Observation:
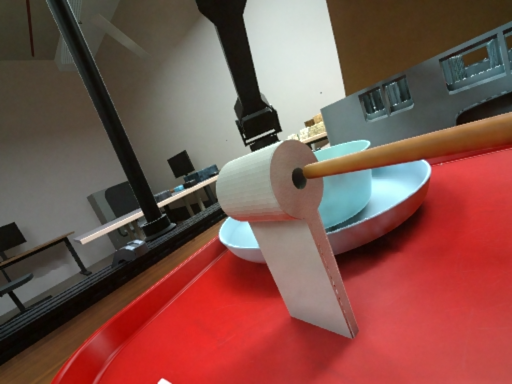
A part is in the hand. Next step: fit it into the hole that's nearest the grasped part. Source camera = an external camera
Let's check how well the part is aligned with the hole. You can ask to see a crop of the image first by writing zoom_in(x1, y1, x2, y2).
zoom_in(270, 120, 370, 220)
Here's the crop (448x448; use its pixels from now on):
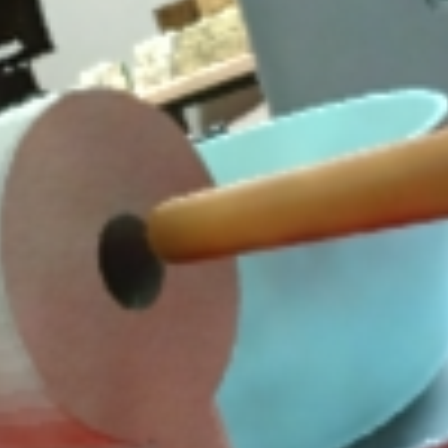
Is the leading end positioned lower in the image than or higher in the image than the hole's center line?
higher
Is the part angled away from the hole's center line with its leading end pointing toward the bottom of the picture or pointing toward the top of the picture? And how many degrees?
up, 1 deg
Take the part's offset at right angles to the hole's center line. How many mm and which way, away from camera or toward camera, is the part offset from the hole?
1.3 mm away from the camera.
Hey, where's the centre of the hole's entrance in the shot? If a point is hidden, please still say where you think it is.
(131, 261)
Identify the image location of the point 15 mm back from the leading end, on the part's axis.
(335, 199)
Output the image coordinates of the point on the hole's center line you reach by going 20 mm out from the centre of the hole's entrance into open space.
(365, 212)
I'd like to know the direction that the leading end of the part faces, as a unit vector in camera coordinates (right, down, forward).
[-0.63, 0.11, 0.77]
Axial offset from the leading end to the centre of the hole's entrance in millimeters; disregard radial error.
2.4 mm
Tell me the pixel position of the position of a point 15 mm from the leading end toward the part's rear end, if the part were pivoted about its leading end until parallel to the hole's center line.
(334, 196)
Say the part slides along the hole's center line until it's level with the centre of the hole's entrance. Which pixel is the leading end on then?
(138, 241)
